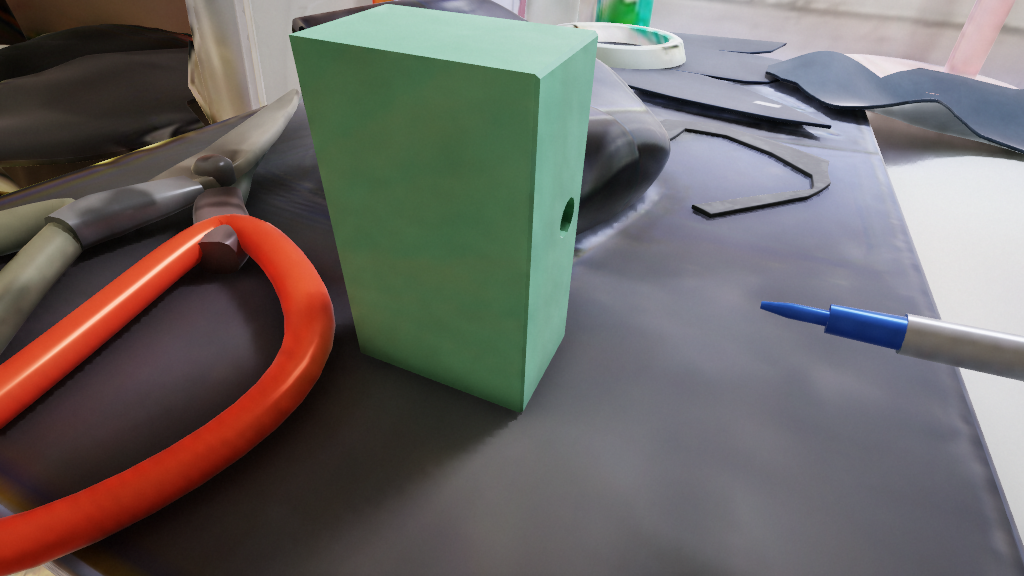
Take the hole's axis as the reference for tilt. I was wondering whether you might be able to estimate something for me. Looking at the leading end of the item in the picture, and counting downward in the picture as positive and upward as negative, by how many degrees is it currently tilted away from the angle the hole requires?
+4°

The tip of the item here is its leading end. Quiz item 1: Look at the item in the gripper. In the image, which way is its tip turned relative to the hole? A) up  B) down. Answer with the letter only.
B

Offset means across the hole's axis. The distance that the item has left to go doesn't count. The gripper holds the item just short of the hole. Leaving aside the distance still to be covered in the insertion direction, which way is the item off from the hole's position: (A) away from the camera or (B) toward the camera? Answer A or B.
B

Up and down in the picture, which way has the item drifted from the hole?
Down

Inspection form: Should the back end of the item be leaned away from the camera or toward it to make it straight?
The back end should be leaned 8° away from the camera.
